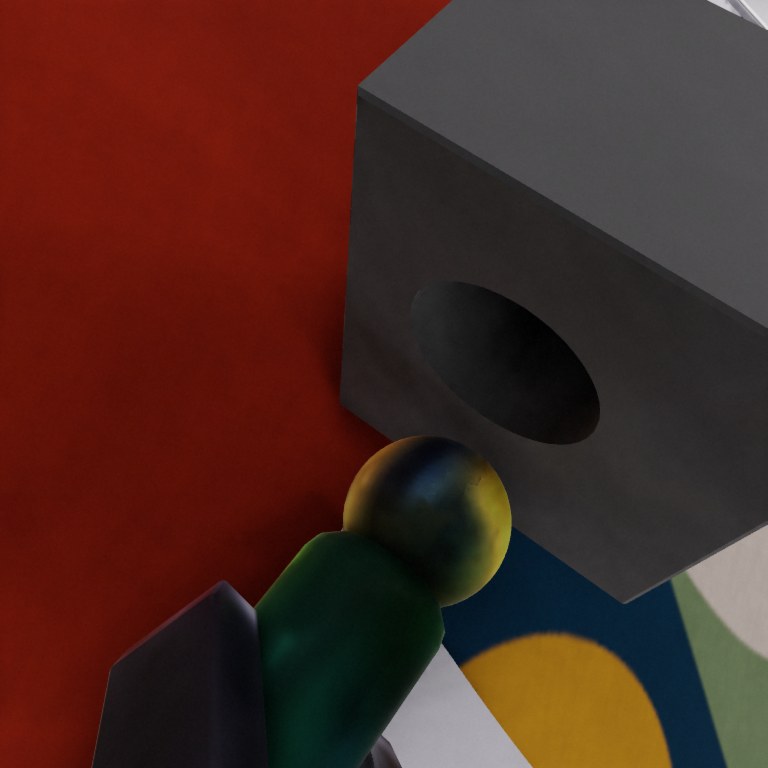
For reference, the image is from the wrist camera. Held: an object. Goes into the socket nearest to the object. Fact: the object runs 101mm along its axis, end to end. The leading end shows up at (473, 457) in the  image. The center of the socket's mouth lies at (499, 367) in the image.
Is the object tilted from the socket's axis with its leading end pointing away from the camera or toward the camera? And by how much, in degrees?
0.8° toward

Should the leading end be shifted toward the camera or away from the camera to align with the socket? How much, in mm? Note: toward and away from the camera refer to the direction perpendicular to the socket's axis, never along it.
18.3 mm toward

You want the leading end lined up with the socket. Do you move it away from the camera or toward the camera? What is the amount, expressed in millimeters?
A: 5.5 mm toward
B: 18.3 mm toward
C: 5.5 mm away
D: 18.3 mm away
B

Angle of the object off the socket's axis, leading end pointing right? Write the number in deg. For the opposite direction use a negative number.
0.0
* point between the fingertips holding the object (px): (268, 706)
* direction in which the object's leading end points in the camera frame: [0.59, -0.70, 0.39]
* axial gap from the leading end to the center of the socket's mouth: 5.5 mm
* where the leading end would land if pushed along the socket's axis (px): (491, 432)
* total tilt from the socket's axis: 0.8°
